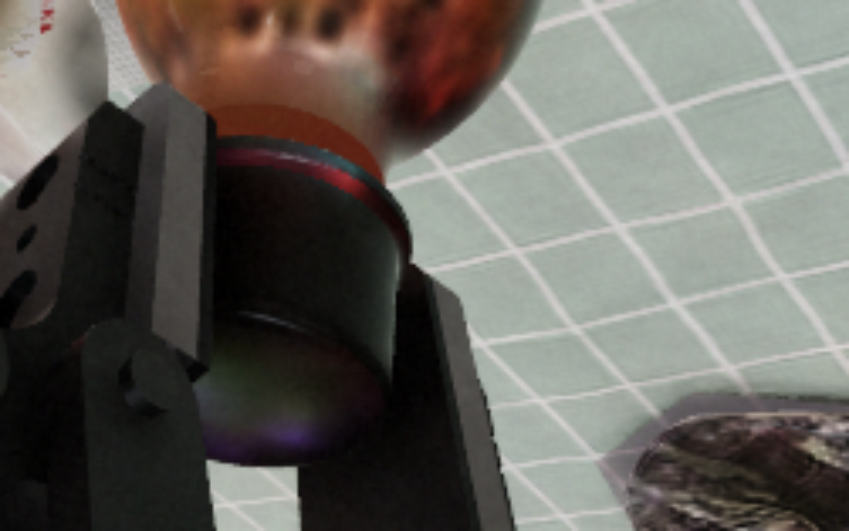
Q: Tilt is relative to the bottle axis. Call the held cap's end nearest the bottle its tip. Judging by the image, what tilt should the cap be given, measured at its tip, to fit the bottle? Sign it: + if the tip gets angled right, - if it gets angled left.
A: 3°

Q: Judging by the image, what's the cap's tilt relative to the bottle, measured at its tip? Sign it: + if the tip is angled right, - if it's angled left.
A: -3°

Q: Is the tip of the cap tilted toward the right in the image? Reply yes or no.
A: no

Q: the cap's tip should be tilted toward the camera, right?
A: yes

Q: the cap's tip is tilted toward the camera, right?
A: no

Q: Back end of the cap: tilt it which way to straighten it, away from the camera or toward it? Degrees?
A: Away from the camera, 3°
